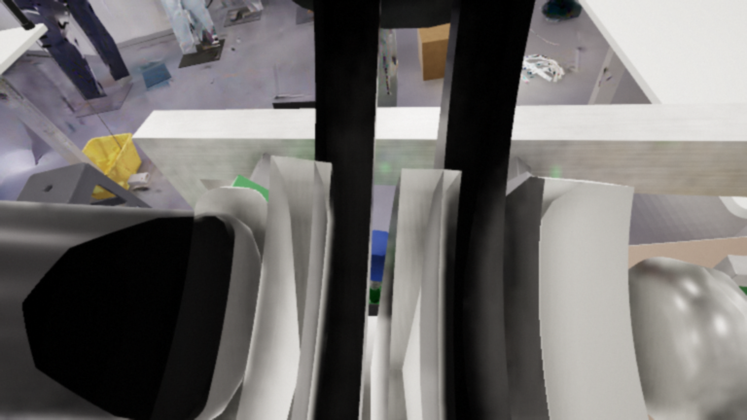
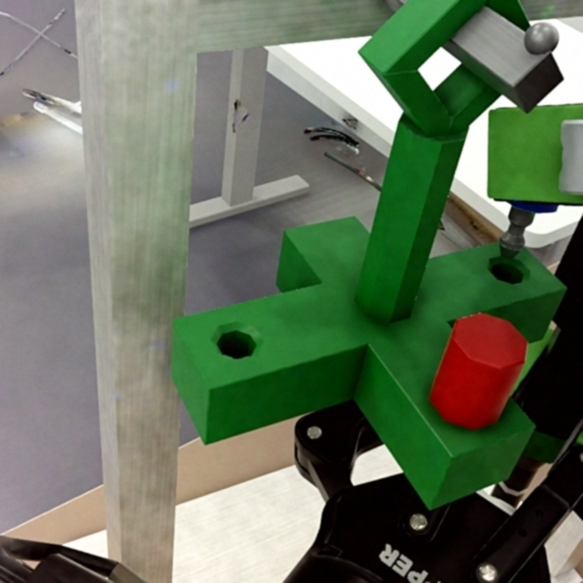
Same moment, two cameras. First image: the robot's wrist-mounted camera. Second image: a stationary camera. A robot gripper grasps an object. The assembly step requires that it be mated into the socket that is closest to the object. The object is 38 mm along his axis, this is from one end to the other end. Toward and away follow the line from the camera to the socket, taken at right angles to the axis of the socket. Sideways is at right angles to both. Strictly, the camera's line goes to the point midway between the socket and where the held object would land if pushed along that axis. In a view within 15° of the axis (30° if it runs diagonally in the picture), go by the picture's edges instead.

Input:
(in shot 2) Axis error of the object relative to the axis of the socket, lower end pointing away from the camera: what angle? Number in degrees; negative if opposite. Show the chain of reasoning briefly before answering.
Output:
If it were straight, the object would be seen about 55° from end-on
It's seen about 68° from end-on
Its tail end leans 68 - 55 = 13° further from the camera, so its lower end points nearer to the camera
Answer: -13
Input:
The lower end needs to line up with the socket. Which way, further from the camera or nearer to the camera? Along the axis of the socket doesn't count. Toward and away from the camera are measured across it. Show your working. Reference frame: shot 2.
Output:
Shot 2: lower end at [506, 256], socket at [508, 269]
Shot 1: lower end at [374, 287], socket at [374, 293]
Let g be the gap along the axis, d the offset away from shot 2's camera, and s the offset to the right in shot 2
s ≈ -1.9 mm
In shot 2 it looks 3.2 mm out along the axis: 0.81 g + 0.58 d = 3.2
In shot 1 it looks 1.4 mm across the axis (right is positive): 0.98 d + 0.21 s = 1.4
Solving: g = 2.6 mm, d = 1.8 mm
Answer: Nearer
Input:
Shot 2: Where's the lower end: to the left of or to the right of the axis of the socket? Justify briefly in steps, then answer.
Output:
Lower end at [506, 256], socket at [508, 269]
Gap along the axis ≈ 2.6 mm
Pushed straight in, it lands at [503, 263]
Its miss has a component of 6.7 px to the left
Scale that way ≈ 3.62 px/mm
Offset = 6.7 / 3.62 = 1.9 mm
Answer: Left
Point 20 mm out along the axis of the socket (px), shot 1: [368, 277]
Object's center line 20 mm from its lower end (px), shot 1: [376, 265]
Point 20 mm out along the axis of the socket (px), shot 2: [531, 212]
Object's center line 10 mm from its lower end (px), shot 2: [518, 225]
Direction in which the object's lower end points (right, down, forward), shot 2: [-0.19, 0.86, 0.47]
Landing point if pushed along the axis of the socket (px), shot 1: [375, 289]
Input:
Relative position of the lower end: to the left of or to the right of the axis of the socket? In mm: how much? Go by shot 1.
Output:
Right, 1.4 mm
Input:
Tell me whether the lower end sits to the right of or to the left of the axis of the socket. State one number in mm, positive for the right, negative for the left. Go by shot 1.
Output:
+1.4
